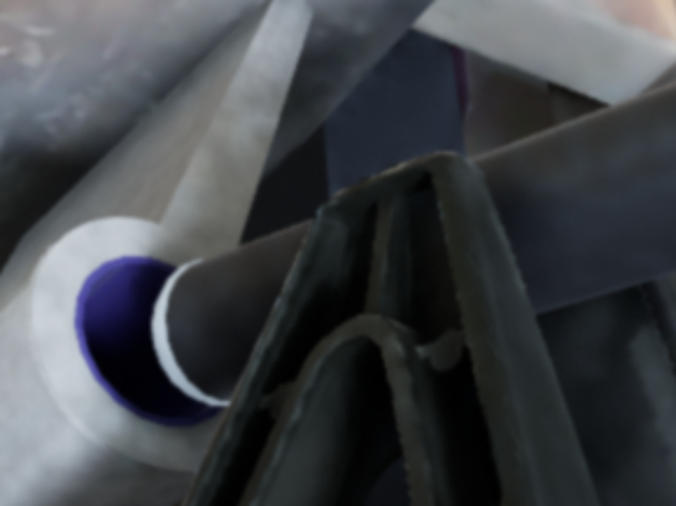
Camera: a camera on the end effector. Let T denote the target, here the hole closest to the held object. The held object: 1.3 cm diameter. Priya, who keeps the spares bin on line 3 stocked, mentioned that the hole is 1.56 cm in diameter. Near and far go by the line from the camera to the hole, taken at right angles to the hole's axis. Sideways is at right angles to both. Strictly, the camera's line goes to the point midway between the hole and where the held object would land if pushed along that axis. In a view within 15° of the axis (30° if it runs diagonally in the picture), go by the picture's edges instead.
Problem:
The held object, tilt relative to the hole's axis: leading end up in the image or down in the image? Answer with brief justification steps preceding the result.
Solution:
Leading end at (196, 338)
50 mm back along its center line: (654, 184)
If it were straight, that would be at (581, 26)
The difference has a component of 166.3 px down in the image
At about 13.93 px/mm, that's 166.3 / 13.93 = 11.9 mm
Its back end leans asin(11.9 / 50) = 14° that way, so its leading end points up in the image
=> Up
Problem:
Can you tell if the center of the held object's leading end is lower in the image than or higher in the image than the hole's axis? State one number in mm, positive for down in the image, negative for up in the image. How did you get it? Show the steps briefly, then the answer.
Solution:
Leading end at (196, 338), hole at (158, 339)
Gap along the axis ≈ 4.4 mm
Pushed straight in, it lands at (169, 360)
Its miss has a component of 23.3 px down in the image
Scale that way ≈ 10.99 px/mm
Offset = 23.3 / 10.99 = 2.1 mm
=> 2.1
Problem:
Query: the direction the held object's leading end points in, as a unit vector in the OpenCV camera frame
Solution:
[-0.75, 0.30, 0.58]
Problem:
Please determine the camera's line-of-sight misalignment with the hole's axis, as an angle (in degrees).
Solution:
43°
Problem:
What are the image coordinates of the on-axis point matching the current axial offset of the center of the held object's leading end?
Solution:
(185, 317)
